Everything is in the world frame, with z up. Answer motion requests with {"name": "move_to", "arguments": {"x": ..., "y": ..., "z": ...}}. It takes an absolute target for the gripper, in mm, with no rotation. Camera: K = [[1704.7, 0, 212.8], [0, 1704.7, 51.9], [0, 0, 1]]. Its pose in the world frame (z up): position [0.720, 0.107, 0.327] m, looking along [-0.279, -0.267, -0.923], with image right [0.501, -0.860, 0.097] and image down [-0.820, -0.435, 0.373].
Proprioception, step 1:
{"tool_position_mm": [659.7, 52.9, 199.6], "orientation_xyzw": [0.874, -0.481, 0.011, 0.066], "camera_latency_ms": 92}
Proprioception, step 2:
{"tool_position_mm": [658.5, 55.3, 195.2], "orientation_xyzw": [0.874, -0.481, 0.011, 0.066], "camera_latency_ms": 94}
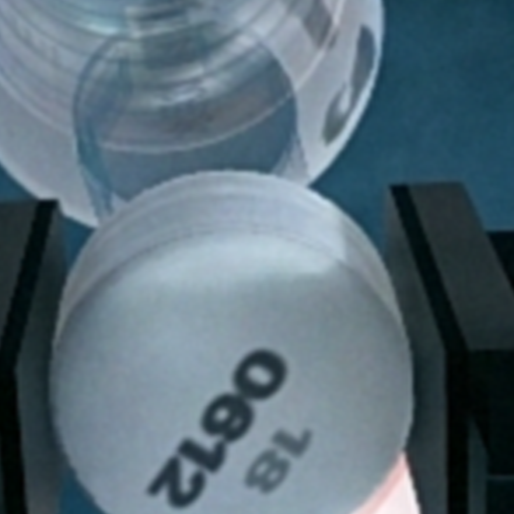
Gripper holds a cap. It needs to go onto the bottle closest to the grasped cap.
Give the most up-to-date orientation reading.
[0.874, -0.481, 0.011, 0.066]
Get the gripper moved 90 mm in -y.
{"name": "move_to", "arguments": {"x": 658.5, "y": -34.7, "z": 195.2}}
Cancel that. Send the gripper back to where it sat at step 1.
{"name": "move_to", "arguments": {"x": 659.7, "y": 52.9, "z": 199.6}}
